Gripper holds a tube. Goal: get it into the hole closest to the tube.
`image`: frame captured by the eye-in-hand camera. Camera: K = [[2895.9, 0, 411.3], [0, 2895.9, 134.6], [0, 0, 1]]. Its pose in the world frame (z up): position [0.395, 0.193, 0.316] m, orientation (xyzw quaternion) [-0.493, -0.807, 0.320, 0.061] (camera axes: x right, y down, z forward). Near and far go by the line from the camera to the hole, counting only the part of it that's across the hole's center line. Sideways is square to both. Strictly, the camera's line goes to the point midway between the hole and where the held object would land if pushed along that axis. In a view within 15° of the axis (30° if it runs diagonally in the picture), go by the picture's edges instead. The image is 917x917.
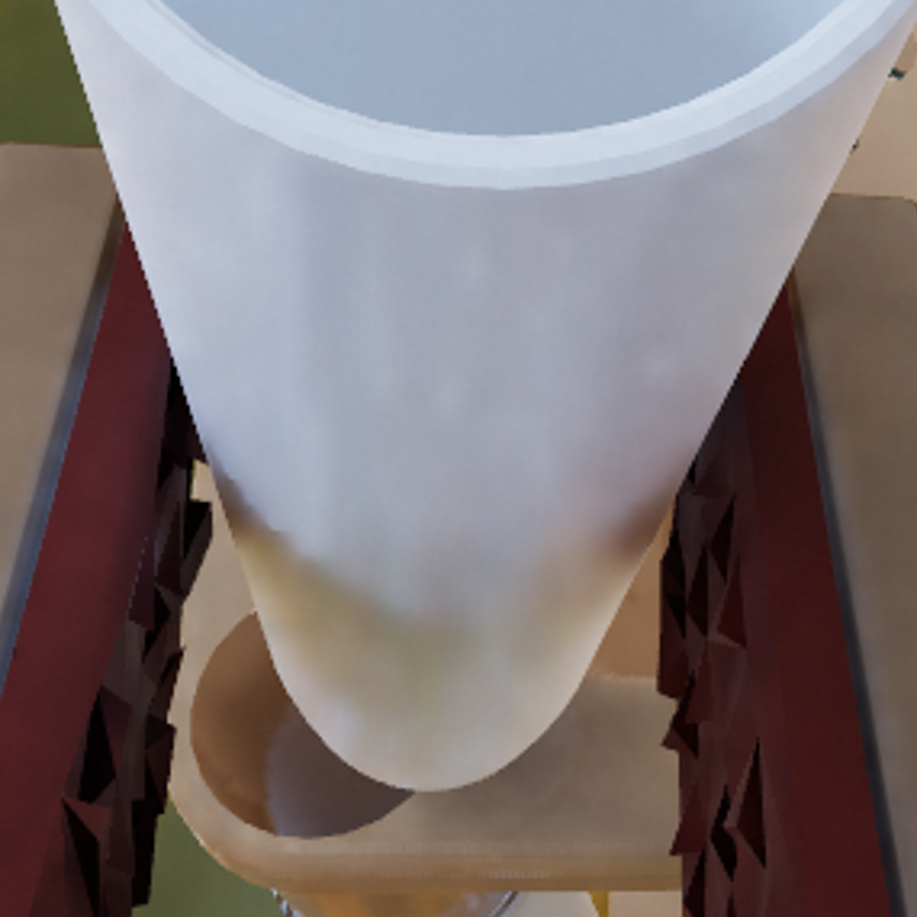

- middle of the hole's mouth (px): (322, 707)
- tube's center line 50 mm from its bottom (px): (440, 482)
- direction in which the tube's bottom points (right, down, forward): [-0.01, 0.31, 0.95]
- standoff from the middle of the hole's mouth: 7 mm
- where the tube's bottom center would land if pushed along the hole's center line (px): (454, 710)

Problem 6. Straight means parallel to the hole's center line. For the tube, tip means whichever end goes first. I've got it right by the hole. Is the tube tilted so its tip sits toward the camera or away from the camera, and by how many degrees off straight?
Tip away from the camera, 22°

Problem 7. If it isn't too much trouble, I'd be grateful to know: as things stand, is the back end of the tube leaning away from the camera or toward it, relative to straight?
Toward

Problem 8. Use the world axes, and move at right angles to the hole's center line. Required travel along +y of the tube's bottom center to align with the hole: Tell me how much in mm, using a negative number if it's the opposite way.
-7

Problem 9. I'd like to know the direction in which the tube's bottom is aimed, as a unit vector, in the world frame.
[-0.16, -0.34, -0.93]

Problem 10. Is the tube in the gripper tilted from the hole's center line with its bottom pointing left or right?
left

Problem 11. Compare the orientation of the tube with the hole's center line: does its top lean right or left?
right

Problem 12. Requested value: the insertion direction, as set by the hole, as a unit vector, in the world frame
[0.00, 0.00, -1.00]

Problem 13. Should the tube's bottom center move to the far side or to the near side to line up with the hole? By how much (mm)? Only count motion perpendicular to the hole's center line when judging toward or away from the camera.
far side, 4 mm

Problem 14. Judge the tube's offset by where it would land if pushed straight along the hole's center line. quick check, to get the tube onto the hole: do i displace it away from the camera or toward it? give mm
away from the camera, 4 mm

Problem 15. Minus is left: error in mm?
7 mm

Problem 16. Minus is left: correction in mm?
-7 mm
